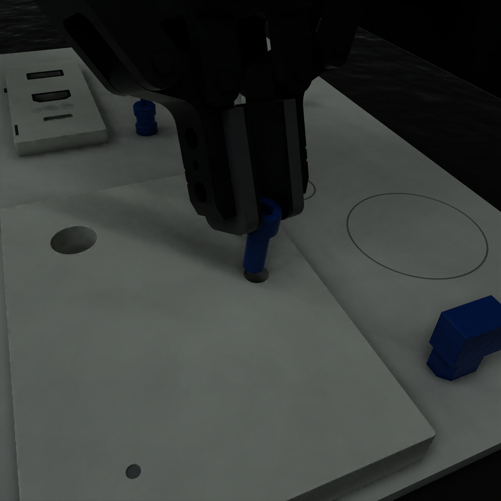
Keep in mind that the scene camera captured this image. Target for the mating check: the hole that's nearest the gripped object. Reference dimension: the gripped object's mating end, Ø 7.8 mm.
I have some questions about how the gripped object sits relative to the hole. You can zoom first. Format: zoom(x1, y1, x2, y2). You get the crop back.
zoom(200, 200, 320, 320)
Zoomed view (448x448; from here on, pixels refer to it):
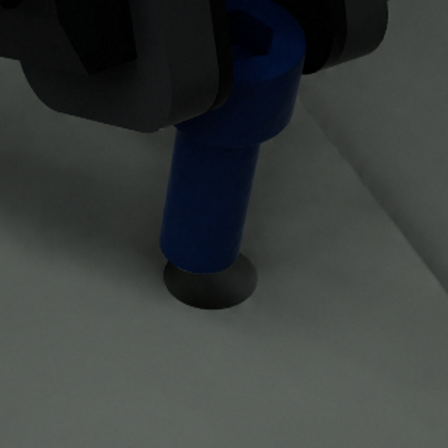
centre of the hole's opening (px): [210, 275]
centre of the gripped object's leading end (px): [198, 247]
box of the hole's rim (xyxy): [164, 244, 256, 307]
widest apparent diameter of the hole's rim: 91 px
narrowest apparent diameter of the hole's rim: 62 px
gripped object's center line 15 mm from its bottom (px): [219, 133]
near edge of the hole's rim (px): [209, 307]
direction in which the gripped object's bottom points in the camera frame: [-0.12, 0.71, 0.69]
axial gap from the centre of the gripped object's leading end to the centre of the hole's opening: 2.8 mm
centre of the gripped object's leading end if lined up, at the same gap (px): [211, 254]
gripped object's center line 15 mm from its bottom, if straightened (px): [205, 125]
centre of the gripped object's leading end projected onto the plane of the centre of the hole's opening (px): [197, 268]

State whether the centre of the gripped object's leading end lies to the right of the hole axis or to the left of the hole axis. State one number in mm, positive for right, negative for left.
-1.3

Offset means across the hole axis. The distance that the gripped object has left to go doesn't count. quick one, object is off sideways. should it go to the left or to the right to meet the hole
to the right

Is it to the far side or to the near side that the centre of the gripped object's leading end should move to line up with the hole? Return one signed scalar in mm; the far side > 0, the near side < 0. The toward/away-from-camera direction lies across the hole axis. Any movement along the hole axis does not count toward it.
-0.9

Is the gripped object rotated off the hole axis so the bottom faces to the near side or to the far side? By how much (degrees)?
4° to the far side

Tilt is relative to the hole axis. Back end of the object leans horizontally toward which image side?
Right

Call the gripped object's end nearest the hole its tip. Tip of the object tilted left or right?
Left
